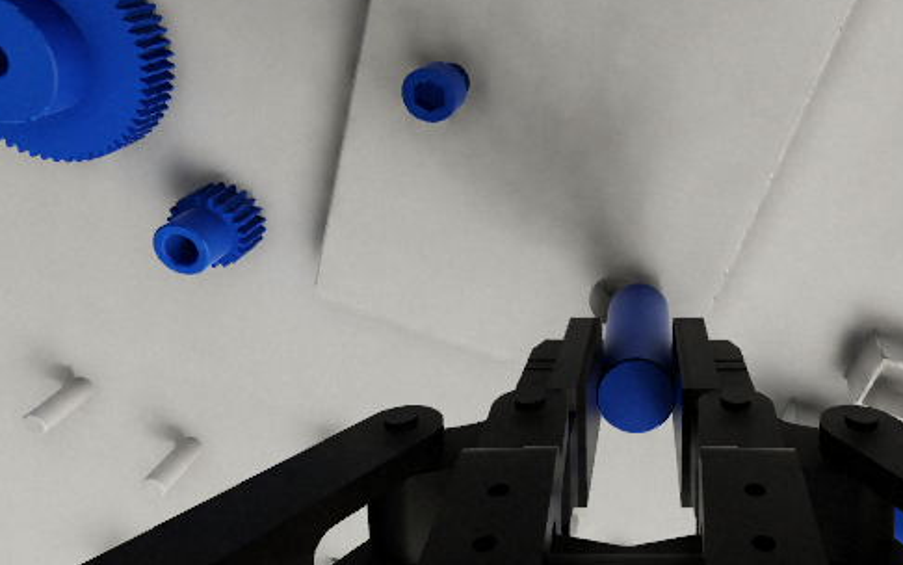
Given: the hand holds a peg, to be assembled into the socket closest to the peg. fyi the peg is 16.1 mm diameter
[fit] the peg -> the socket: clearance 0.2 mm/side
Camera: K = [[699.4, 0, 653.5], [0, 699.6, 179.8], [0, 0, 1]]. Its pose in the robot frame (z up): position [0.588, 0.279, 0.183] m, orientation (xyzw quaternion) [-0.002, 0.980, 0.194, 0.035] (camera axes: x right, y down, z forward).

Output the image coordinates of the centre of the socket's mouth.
(619, 302)
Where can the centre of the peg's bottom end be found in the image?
(638, 311)
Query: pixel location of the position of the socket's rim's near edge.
(624, 275)
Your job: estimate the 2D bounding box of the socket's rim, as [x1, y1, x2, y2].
[588, 275, 650, 328]
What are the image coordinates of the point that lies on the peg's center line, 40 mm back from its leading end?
(636, 377)
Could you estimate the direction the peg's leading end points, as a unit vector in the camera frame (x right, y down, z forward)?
[-0.01, -0.16, 0.99]
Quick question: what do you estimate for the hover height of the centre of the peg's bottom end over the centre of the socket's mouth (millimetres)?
3.5 mm
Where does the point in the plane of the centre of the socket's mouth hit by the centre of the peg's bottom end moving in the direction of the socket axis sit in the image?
(639, 304)
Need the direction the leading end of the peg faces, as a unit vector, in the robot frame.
[0.08, 0.23, -0.97]
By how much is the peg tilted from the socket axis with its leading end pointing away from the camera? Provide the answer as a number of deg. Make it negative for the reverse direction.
14
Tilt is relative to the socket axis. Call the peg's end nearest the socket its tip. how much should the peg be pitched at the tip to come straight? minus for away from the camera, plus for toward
+14°
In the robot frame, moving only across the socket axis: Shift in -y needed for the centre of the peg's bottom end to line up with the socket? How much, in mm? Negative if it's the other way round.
0.5
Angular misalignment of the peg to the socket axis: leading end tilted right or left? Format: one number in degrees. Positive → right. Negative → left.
-2
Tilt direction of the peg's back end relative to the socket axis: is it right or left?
Right
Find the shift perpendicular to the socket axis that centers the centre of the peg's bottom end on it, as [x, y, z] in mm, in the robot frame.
[5.5, -0.5, 0.0]
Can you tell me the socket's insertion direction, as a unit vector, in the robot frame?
[0.00, 0.00, -1.00]
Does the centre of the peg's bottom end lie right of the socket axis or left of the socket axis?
Right
